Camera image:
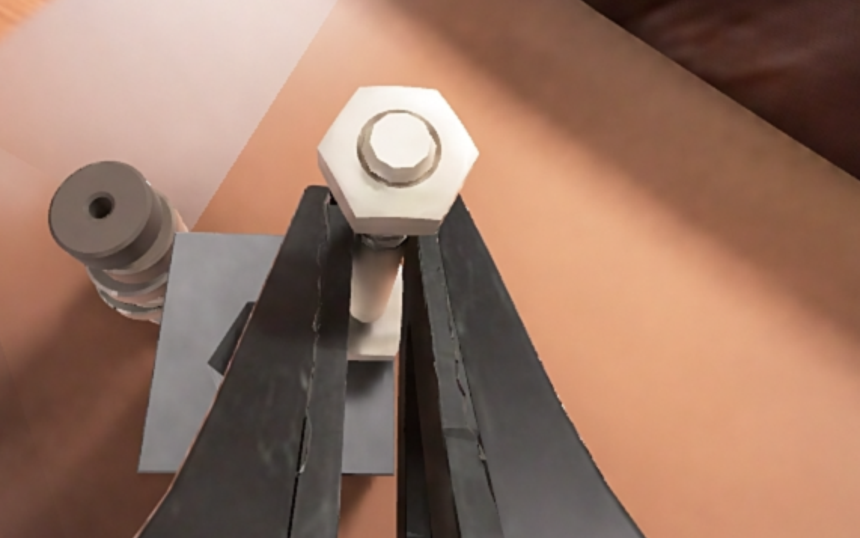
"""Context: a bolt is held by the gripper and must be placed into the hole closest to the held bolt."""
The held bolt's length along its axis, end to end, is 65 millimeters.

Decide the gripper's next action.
Shift the bolt 13.7 mm left and 7.9 mm toward the bottom of the picture. Then slide it straight in.
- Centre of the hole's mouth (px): (275, 364)
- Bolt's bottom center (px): (365, 311)
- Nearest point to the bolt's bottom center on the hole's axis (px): (275, 364)
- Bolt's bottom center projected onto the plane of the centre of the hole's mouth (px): (365, 311)
